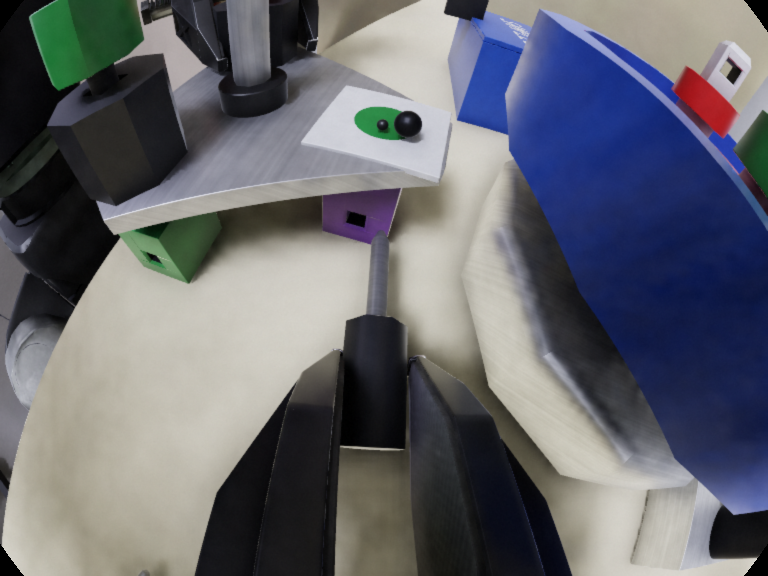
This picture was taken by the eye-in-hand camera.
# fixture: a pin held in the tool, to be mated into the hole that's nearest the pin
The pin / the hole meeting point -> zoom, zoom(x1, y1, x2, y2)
zoom(320, 150, 510, 340)
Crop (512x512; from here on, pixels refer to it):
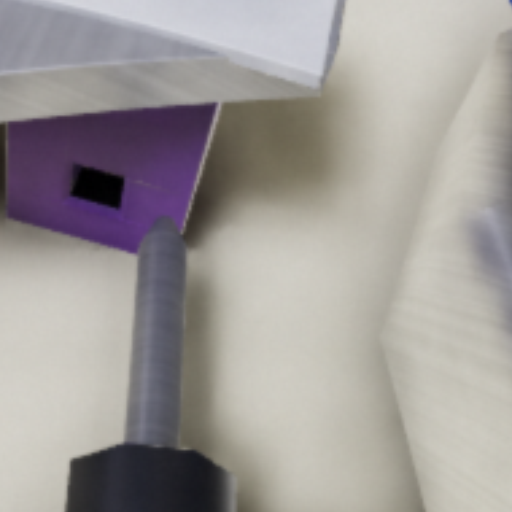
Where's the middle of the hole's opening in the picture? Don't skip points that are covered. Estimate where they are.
[95, 190]
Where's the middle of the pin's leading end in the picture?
[164, 220]
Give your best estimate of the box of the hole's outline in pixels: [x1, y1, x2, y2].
[69, 165, 123, 213]
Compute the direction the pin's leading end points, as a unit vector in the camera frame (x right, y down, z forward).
[0.04, -0.86, 0.51]
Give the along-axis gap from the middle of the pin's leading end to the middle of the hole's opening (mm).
6.5
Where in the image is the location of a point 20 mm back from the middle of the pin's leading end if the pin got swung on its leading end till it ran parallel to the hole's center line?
[111, 381]
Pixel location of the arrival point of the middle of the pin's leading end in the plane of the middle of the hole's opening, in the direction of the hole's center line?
[179, 176]
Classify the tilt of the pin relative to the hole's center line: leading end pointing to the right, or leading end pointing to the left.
left
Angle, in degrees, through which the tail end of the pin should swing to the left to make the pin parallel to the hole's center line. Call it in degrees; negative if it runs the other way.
11
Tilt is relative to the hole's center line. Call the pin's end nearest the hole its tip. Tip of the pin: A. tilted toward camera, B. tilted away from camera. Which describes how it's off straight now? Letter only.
B
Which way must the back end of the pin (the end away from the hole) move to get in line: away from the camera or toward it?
Away from the camera
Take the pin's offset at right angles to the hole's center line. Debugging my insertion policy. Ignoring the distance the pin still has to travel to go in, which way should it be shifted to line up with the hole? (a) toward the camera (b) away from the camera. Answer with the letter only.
b
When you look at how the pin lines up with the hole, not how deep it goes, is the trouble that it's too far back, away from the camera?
No
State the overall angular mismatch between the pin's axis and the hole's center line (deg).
12
